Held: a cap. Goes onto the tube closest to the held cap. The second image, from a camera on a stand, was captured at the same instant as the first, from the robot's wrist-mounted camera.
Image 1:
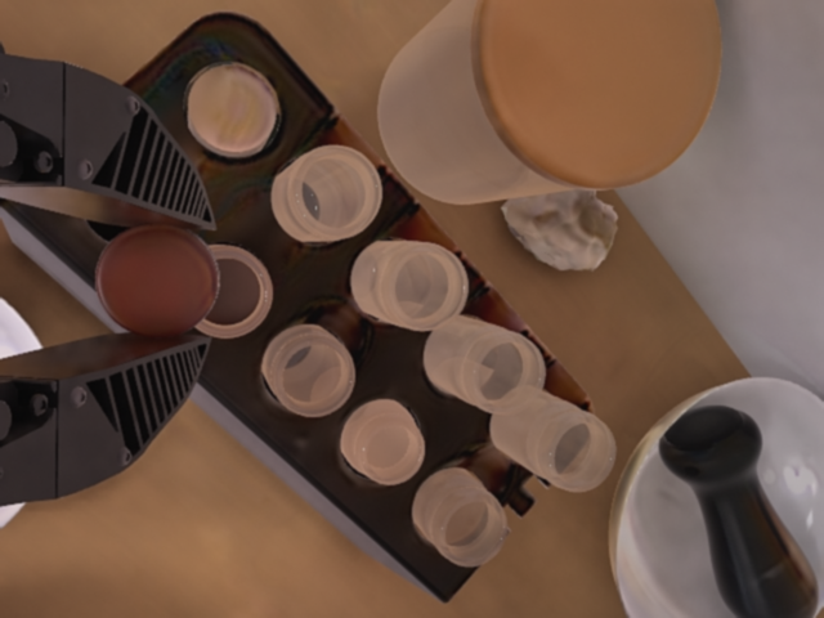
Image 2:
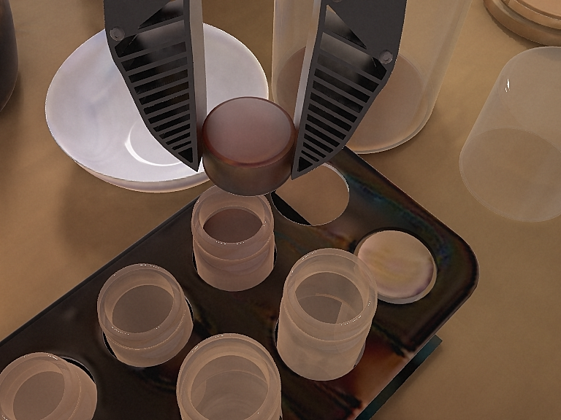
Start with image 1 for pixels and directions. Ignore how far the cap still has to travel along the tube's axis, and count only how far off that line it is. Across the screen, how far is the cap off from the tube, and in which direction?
17.6 mm to the left
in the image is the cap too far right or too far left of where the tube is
too far left
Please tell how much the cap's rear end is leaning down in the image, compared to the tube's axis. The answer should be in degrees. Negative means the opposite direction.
-1.0
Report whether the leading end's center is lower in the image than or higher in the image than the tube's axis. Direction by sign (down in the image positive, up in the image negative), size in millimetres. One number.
-5.2
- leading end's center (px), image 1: x=161, y=278
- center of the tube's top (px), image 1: x=227, y=294
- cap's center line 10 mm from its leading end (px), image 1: x=159, y=280
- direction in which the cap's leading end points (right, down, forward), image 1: [-0.29, -0.08, 0.95]
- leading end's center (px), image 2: x=248, y=159
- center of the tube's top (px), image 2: x=232, y=213
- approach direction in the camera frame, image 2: [-0.03, 0.53, 0.85]
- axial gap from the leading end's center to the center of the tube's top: 6.0 mm
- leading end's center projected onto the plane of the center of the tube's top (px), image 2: x=248, y=169
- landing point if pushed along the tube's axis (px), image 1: x=162, y=277
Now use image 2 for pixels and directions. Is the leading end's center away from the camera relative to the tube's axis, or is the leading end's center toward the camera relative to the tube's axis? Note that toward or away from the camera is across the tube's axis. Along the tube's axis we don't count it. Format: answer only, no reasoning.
away
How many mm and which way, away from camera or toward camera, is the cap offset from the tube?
17.3 mm away from the camera.
